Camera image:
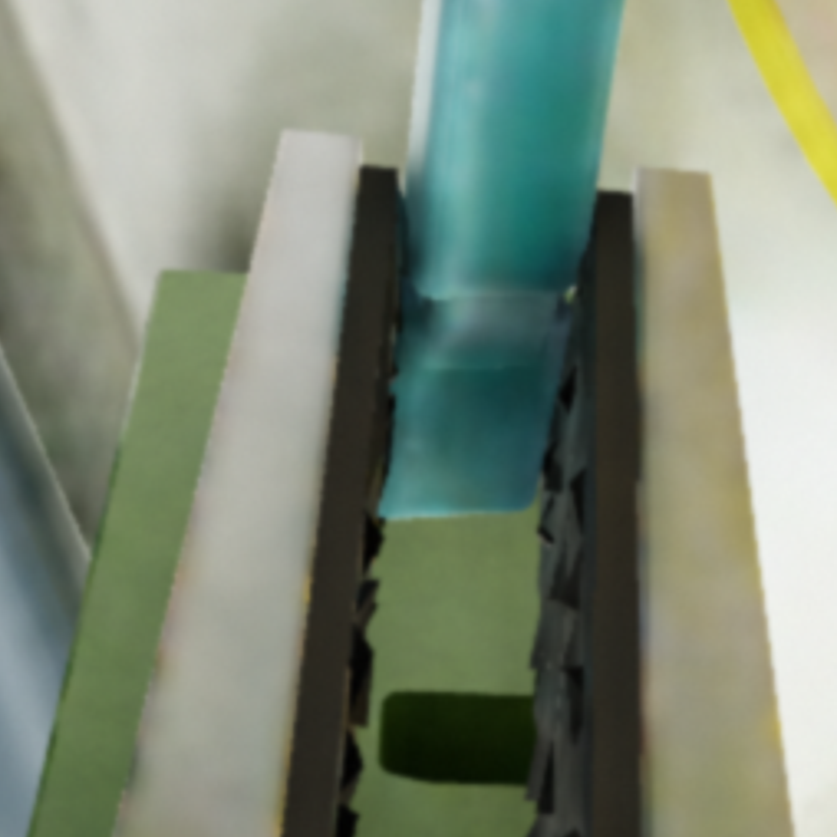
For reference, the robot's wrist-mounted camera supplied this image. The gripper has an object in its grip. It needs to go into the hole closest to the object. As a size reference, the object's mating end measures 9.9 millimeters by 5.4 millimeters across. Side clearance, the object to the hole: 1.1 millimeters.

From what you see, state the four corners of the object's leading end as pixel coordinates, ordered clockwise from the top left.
(354, 470), (518, 463), (536, 519), (367, 527)
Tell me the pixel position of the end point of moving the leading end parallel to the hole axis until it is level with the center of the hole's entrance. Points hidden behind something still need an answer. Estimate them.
(431, 737)
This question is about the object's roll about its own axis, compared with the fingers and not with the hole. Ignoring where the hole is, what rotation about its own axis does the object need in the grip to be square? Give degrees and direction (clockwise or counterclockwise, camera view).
12.5° clockwise
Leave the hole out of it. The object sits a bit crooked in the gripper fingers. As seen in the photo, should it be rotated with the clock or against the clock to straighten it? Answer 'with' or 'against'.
with
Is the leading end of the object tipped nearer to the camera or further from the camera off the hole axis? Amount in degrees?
nearer, 0.6°
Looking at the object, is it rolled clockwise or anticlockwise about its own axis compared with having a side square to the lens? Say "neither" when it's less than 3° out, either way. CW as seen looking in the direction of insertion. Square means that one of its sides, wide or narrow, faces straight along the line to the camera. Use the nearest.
anticlockwise
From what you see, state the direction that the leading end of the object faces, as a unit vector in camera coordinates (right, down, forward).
[-0.16, 0.82, 0.55]
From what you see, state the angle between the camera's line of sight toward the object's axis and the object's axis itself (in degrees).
50.7°
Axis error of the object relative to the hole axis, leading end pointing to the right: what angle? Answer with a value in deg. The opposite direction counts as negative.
-3.5
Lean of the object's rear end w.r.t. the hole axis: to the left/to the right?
right
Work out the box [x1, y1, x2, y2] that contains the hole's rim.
[377, 691, 579, 786]
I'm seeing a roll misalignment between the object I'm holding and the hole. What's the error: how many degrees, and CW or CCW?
12.2° CCW
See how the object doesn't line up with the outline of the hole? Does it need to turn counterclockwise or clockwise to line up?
clockwise
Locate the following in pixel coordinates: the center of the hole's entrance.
(479, 738)
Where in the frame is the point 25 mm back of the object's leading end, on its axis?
(497, 113)
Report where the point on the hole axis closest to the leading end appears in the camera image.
(496, 496)
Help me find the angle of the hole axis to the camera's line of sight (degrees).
44.5°
